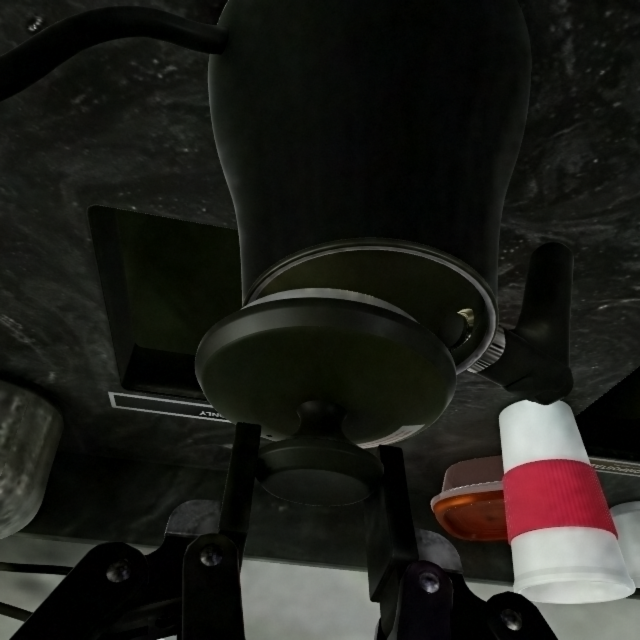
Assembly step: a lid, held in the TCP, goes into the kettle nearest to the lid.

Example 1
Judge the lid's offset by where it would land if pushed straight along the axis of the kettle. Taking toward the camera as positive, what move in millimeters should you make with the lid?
8 mm

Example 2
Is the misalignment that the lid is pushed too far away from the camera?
Yes

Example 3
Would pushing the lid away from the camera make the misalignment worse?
Yes

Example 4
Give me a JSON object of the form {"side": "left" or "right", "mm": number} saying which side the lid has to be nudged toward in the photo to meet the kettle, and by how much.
{"side": "right", "mm": 13}
